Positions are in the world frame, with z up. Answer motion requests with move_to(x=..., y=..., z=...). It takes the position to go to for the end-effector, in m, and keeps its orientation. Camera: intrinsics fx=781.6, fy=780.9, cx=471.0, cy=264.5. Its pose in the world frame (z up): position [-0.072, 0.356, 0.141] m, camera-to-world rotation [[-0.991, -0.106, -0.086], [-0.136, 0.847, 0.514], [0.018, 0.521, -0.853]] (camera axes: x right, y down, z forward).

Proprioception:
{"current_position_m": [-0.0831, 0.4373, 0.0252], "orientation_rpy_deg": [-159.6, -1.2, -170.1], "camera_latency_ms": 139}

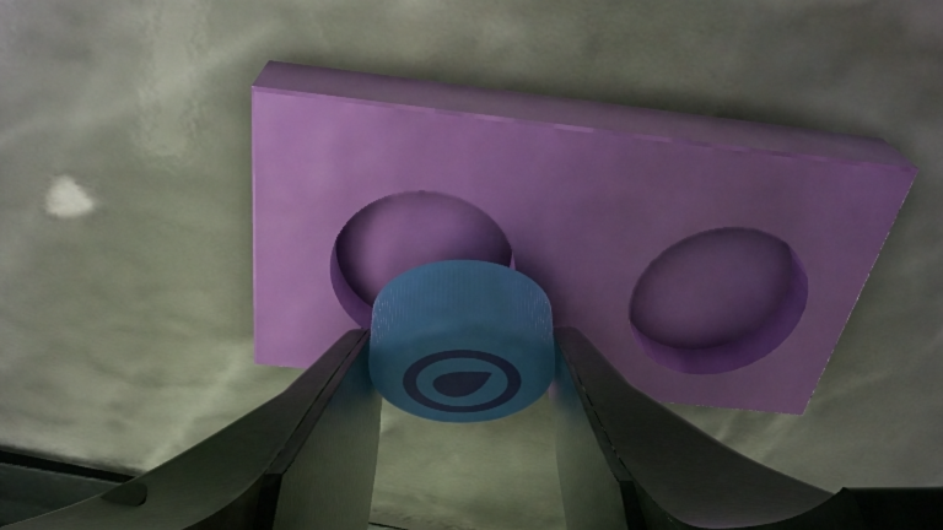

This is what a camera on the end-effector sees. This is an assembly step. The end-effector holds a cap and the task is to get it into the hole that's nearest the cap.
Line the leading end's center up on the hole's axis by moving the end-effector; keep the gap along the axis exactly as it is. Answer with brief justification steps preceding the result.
Now at [-0.0831, 0.4373, 0.0252]
Move by [0.0080, -0.0041, 0.0000]
x: -0.0831 + 0.0080 = -0.0751
y: 0.4373 - 0.0041 = 0.4332
z: 0.0252 + 0.0000 = 0.0252
Answer: move_to(x=-0.0751, y=0.4332, z=0.0252)
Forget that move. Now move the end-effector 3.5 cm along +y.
move_to(x=-0.0831, y=0.4723, z=0.0252)
